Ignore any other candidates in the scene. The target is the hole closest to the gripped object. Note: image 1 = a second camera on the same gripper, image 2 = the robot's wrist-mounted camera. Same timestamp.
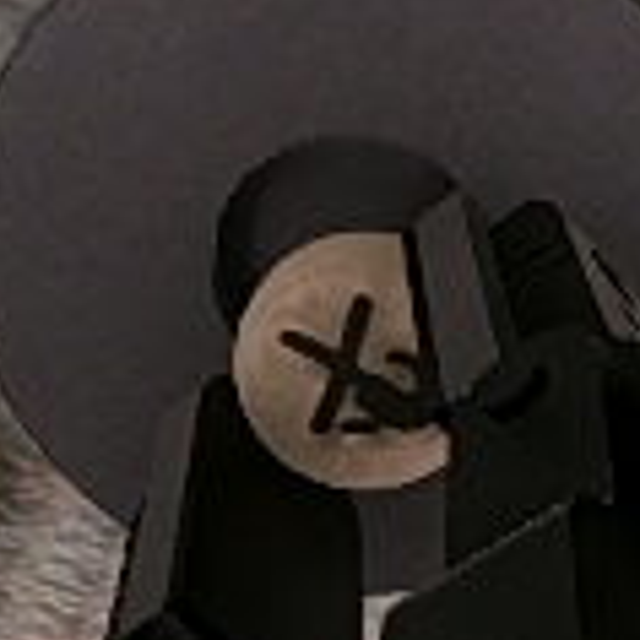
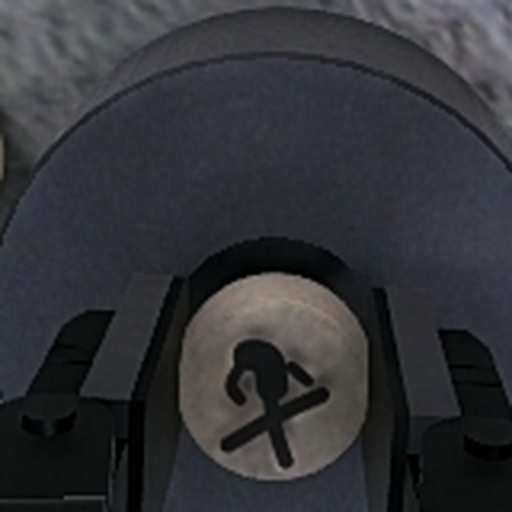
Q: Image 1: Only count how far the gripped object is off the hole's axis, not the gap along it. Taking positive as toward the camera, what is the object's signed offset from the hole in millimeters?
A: -3 mm
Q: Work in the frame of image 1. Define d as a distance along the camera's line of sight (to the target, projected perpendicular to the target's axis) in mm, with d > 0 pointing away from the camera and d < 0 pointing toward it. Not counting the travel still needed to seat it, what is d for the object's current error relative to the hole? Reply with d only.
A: 3
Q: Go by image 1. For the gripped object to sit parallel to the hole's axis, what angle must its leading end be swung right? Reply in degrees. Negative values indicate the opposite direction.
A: 2
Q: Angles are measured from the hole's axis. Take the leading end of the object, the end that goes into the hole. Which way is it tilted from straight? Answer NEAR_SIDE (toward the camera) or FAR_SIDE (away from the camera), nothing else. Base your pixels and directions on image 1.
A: NEAR_SIDE
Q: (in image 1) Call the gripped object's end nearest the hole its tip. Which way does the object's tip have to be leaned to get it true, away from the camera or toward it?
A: Away
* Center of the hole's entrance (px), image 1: [349, 269]
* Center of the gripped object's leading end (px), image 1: [364, 335]
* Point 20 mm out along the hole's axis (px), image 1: [344, 344]
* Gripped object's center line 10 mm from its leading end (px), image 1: [366, 384]
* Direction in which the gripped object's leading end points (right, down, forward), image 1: [-0.05, -0.42, 0.90]
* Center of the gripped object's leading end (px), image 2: [275, 356]
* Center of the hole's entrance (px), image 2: [275, 336]
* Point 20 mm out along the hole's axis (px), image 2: [267, 413]
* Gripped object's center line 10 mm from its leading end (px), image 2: [273, 391]
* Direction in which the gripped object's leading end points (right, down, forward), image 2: [0.02, -0.14, 0.99]
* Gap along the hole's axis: 12 mm
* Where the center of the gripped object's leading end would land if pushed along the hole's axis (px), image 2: [279, 315]
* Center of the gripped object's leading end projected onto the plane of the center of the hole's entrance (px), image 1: [365, 293]
